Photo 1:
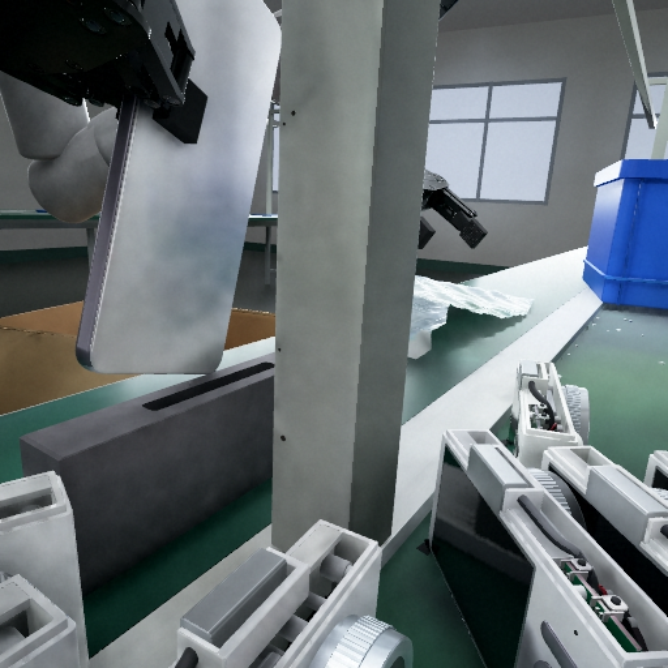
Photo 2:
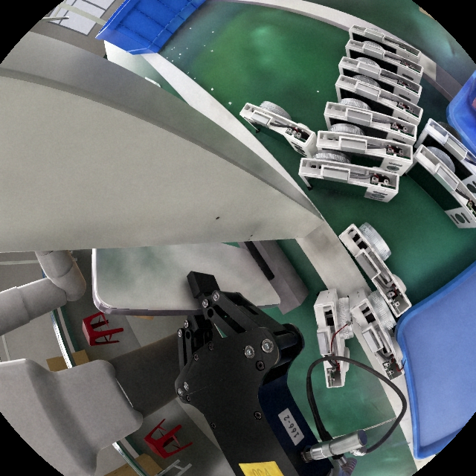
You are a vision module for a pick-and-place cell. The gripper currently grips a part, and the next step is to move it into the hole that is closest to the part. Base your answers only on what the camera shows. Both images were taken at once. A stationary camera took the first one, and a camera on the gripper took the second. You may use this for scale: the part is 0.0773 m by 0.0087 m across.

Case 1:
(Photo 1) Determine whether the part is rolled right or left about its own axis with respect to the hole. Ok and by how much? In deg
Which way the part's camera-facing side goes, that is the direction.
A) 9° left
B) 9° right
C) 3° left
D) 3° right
B
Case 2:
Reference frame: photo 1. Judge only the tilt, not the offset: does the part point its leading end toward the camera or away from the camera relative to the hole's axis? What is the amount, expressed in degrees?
toward, 13°
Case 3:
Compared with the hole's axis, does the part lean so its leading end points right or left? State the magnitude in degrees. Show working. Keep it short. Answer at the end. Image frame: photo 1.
Leading end at (156, 373)
50 mm back along its center line: (179, 254)
If it were straight, that would be at (152, 251)
The difference has a component of 25.7 px right
At about 2.64 px/mm, that's 25.7 / 2.64 = 9.7 mm
Its tail end leans asin(9.7 / 50) = 11° that way, so its leading end points left
So: left, 11°
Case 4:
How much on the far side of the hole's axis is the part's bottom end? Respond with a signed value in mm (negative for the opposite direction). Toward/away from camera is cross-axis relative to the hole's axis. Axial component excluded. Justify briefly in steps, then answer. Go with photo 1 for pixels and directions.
Photo 1: leading end at (156, 373), hole at (218, 382)
Photo 2: leading end at (262, 276), hole at (254, 251)
Let g be the gap along the axis, d the offset away from photo 1's camera, and s the offset to the right in photo 1
s ≈ -25.7 mm
In photo 1 it looks 4.4 mm out along the axis: 0.93 g + 0.35 d + 0.02 s = 4.4
In photo 2 it looks -5.1 mm out along the axis: 0.43 g + 0.88 d - 0.21 s = -5.1
Solving: g = 12.0 mm, d = -17.8 mm
So: -17.8
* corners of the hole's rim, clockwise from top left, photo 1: (139, 405), (265, 361), (279, 365), (154, 411)
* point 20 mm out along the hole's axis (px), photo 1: (218, 341)
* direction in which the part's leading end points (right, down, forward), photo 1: [-0.18, 0.98, -0.01]
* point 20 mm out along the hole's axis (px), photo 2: (246, 252)
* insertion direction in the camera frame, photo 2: [0.50, 0.00, 0.87]
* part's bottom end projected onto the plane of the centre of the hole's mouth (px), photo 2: (266, 275)
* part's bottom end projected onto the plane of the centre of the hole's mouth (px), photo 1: (157, 400)
